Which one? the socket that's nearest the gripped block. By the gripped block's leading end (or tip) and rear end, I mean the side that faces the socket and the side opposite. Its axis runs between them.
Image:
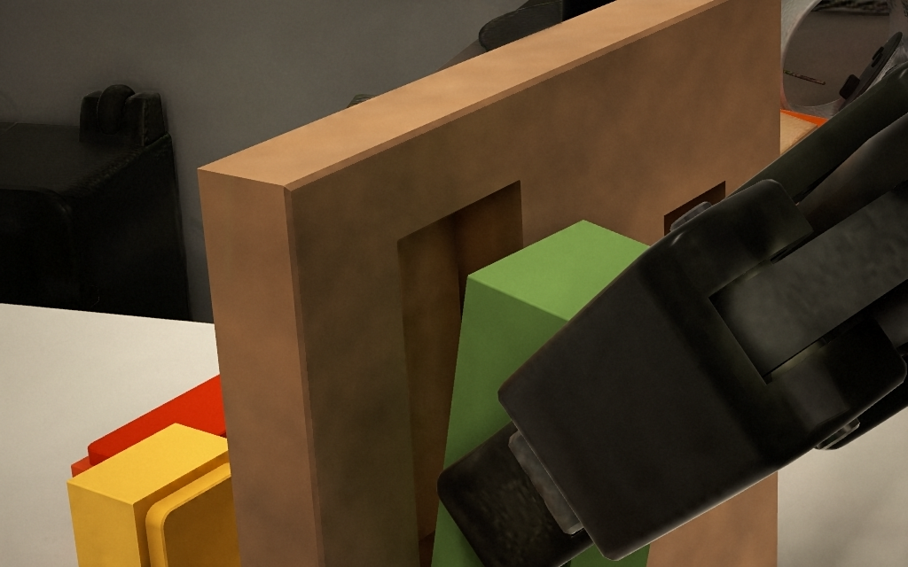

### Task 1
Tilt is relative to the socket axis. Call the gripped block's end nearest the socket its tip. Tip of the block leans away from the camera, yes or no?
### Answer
No
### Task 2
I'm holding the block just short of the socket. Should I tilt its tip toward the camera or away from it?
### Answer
Away from the camera.
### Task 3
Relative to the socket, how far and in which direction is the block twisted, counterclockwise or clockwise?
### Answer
It's twisted 2° clockwise.
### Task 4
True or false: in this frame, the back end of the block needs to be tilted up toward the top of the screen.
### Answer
True
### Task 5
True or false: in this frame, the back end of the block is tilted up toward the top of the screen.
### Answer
False
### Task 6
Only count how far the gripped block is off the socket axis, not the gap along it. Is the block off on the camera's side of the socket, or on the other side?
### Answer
the camera's side
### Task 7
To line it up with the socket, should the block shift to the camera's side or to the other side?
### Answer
the other side
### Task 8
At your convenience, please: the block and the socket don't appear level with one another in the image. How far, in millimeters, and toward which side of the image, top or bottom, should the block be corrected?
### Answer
Toward the top, 3.2 mm
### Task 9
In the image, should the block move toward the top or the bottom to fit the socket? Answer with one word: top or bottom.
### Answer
top
